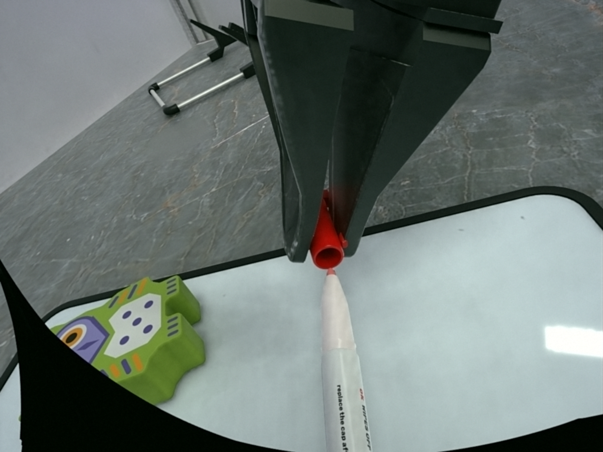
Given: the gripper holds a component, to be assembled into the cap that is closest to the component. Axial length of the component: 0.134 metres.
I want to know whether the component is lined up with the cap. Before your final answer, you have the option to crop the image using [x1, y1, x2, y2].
[290, 210, 430, 350]
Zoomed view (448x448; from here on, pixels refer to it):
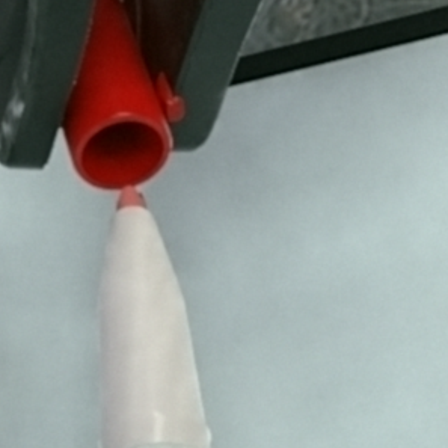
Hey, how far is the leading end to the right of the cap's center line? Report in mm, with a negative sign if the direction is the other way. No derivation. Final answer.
-0.5
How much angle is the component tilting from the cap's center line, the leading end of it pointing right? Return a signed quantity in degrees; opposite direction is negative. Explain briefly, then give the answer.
Leading end at [129, 189]
20 mm back along its center line: [146, 350]
If it were straight, that would be at [179, 339]
The difference has a component of 34.4 px left
At about 11.11 px/mm, that's 34.4 / 11.11 = 3.1 mm
Its tail end leans asin(3.1 / 20) = 9° that way, so its leading end points right
Final answer: 9
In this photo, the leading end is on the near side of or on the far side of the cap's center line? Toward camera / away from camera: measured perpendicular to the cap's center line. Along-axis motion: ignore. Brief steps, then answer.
Leading end at [129, 189], cap at [122, 153]
Gap along the axis ≈ 3.3 mm
Pushed straight in, it lands at [122, 167]
Its miss has a component of 13.0 px to the far side
Scale that way ≈ 7.01 px/mm
Offset = 13.0 / 7.01 = 1.9 mm
Final answer: far side
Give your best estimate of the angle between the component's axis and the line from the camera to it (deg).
46
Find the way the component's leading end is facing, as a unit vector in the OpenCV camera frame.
[-0.02, -0.64, 0.77]
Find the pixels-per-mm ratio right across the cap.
9.7
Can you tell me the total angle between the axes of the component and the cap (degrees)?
9
